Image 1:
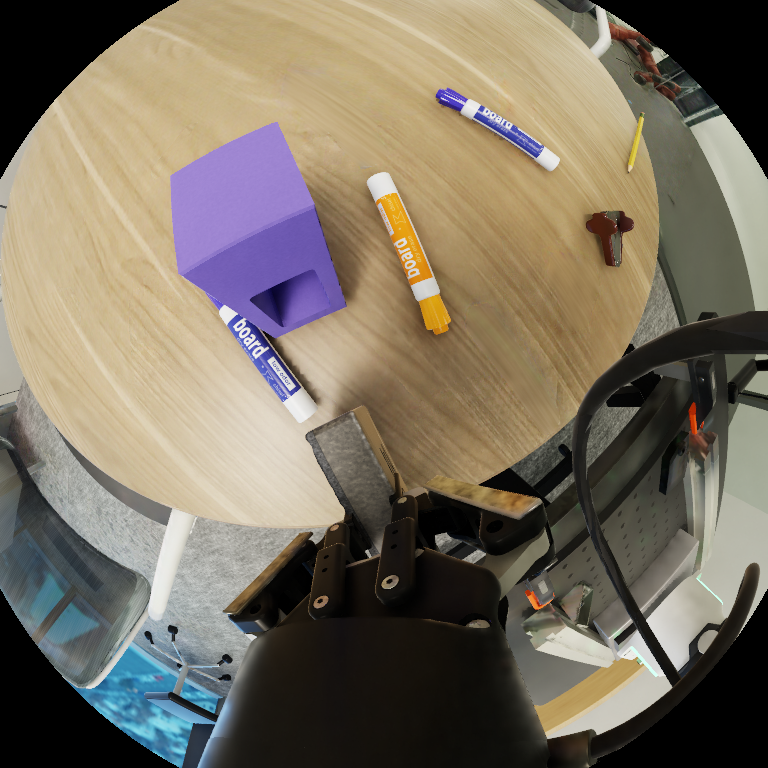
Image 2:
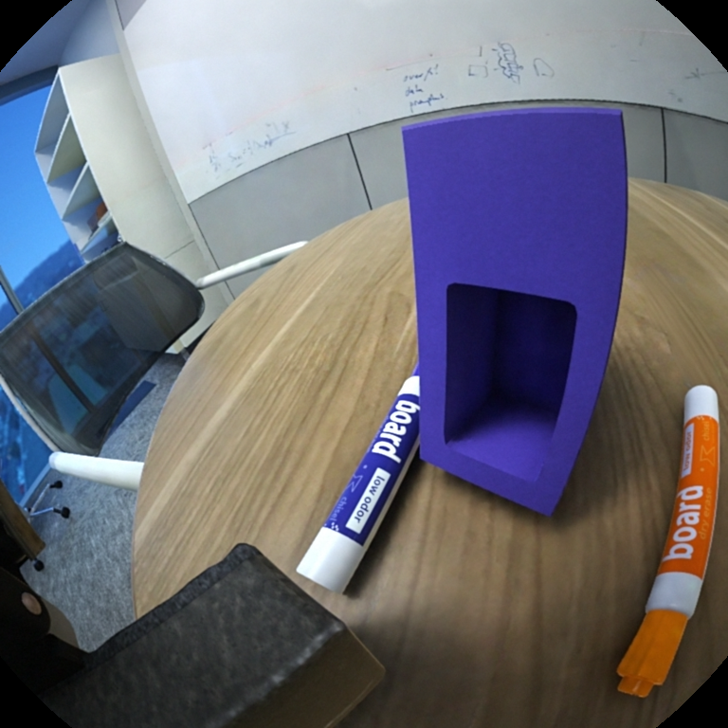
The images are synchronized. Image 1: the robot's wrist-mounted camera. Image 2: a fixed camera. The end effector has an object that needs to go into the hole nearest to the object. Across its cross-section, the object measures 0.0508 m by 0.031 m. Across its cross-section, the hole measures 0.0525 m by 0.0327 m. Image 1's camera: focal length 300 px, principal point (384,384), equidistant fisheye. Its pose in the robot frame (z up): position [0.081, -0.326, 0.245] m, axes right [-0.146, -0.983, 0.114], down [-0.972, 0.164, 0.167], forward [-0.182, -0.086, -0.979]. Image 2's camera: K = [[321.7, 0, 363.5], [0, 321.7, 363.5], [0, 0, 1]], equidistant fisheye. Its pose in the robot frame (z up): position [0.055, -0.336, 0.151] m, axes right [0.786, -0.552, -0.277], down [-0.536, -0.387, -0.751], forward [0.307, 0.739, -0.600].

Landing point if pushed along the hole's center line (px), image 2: (466,473)
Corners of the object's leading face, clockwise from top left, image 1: (303,434), (325,422), (364,403), (352,409)

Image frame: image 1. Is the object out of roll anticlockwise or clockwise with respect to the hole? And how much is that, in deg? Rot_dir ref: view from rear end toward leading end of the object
5° anticlockwise

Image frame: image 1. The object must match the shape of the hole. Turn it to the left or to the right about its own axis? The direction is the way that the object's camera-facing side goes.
Right
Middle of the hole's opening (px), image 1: (295,302)
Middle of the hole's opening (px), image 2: (499,391)
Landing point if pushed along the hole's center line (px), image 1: (300,325)

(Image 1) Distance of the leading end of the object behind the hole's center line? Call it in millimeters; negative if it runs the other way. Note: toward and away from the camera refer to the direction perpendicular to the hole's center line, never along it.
35

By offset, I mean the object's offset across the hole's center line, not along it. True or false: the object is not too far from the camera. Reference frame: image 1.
False
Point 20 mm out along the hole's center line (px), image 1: (308,337)
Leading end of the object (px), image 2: (326,619)
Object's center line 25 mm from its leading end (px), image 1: (356,454)

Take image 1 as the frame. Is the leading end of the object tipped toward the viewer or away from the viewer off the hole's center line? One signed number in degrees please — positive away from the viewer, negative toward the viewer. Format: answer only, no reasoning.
-1
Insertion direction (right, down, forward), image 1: [-0.39, -0.92, 0.06]
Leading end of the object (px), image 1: (337,417)
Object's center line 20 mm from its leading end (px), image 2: (267,672)
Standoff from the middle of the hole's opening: 61 mm

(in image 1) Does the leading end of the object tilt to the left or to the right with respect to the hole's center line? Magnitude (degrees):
3° left
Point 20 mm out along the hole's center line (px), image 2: (463,436)

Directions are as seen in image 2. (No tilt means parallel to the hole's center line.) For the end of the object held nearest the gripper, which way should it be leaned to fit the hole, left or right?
left

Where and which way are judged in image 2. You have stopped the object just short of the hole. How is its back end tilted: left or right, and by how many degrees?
Right, 4°
